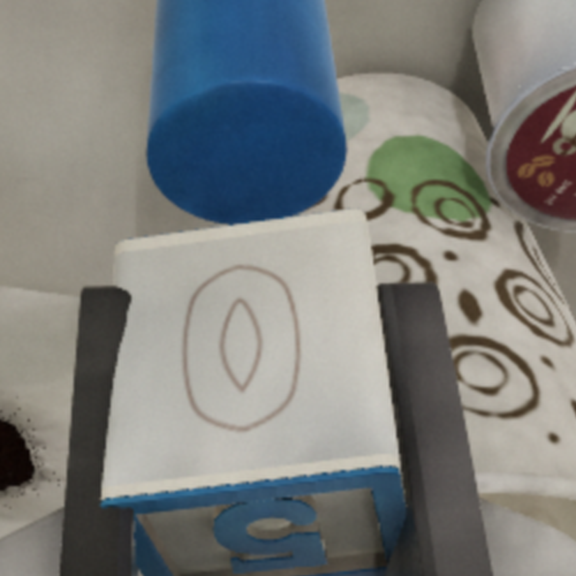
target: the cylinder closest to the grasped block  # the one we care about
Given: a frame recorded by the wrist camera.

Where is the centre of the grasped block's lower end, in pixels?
(257, 291)

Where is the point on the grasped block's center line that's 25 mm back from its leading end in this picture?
(268, 500)

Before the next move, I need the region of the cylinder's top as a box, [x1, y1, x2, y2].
[145, 82, 347, 227]

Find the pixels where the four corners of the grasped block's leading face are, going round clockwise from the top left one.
(111, 240), (364, 206), (385, 335), (167, 362)

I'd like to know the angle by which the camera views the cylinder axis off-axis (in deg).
44 degrees

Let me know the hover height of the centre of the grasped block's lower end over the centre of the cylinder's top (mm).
26 mm

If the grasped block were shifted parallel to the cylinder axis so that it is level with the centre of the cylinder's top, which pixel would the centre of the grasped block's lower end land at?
(250, 143)

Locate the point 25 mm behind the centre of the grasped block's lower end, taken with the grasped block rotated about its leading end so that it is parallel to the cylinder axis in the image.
(266, 483)

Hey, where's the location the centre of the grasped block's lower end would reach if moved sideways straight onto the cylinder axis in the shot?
(253, 306)

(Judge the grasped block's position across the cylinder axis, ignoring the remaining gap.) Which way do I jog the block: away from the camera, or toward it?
away

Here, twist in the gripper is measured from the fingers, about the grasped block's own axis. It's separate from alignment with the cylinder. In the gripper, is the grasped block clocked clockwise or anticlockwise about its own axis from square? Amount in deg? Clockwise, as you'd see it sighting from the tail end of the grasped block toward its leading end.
anticlockwise, 12 degrees

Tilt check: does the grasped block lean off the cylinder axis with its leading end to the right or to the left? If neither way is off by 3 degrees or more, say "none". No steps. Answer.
none

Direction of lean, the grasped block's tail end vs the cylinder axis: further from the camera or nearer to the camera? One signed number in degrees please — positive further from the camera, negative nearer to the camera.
+9
